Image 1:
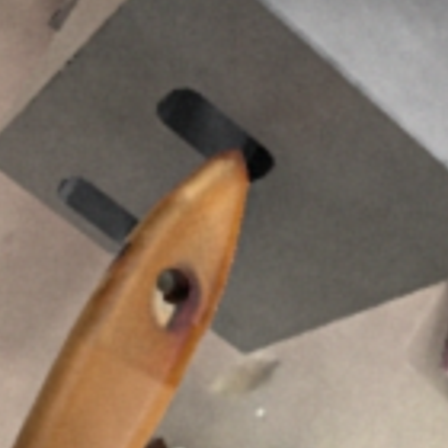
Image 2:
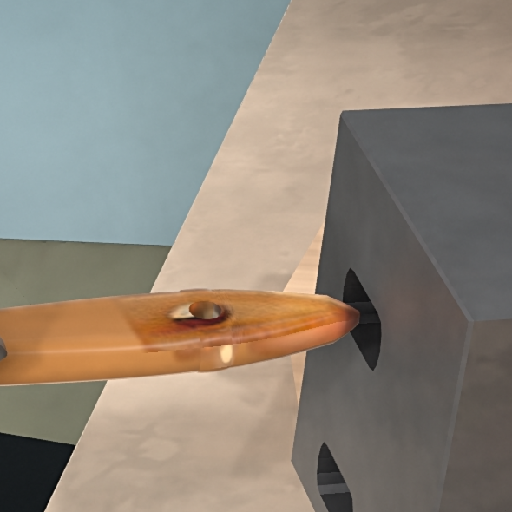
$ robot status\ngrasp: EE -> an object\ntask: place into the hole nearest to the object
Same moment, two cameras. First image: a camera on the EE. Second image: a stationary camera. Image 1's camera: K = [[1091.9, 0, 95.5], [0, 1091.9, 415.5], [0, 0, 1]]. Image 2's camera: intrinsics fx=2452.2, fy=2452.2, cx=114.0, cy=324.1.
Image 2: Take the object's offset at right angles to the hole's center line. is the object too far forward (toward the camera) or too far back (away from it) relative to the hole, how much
too far forward, 5.1 mm
